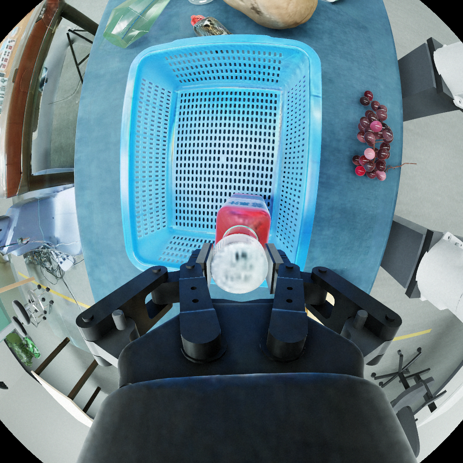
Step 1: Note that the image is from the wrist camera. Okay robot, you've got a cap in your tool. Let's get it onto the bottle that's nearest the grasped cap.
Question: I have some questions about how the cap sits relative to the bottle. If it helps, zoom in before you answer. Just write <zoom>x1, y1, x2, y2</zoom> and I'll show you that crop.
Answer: <zoom>190, 210, 290, 310</zoom>
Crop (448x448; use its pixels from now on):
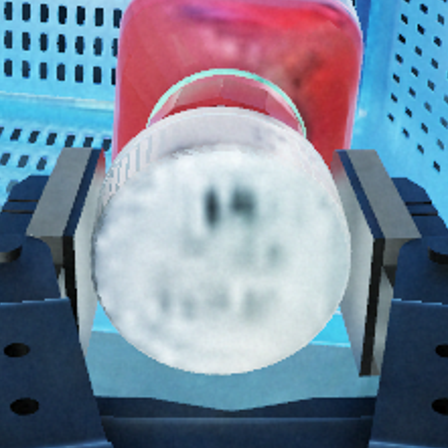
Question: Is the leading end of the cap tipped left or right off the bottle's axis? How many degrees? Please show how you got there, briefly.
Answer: Leading end at (218, 222)
10 mm back along its center line: (219, 249)
If it were straight, that would be at (213, 249)
The difference has a component of 6.6 px right
At about 6.5 px/mm, that's 6.6 / 6.5 = 1.0 mm
Its back end leans asin(1.0 / 10) = 6° that way, so its leading end points left
So: 6 degrees left
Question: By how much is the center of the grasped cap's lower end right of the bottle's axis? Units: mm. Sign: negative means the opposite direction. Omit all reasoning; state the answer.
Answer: 1.3
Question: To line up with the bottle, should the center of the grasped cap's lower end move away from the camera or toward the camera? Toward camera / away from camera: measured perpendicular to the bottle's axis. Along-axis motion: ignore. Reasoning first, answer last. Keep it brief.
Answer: Leading end at (218, 222), bottle at (218, 181)
Gap along the axis ≈ 28.6 mm
Pushed straight on, it lands at (229, 160)
Its miss has a component of 22.1 px toward the camera
Scale that way ≈ 4.77 px/mm
Offset = 22.1 / 4.77 = 4.6 mm
So: Away
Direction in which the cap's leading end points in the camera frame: [0.01, -0.29, 0.96]
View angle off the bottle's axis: 23 degrees
